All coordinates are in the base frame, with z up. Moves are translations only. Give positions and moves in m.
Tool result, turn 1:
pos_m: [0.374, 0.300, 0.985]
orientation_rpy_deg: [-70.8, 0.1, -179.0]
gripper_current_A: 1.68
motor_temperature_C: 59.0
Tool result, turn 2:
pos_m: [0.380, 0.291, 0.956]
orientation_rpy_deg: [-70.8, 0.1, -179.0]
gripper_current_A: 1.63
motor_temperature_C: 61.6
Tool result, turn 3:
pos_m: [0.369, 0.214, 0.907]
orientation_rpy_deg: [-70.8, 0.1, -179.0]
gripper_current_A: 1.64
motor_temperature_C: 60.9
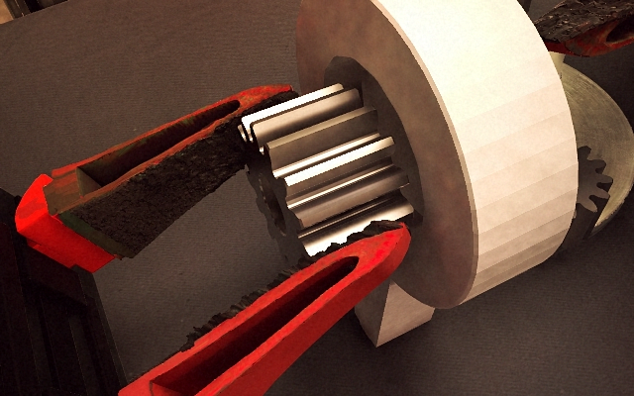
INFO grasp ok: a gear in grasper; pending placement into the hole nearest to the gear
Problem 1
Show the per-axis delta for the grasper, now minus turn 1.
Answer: [-0.005, -0.086, -0.078]
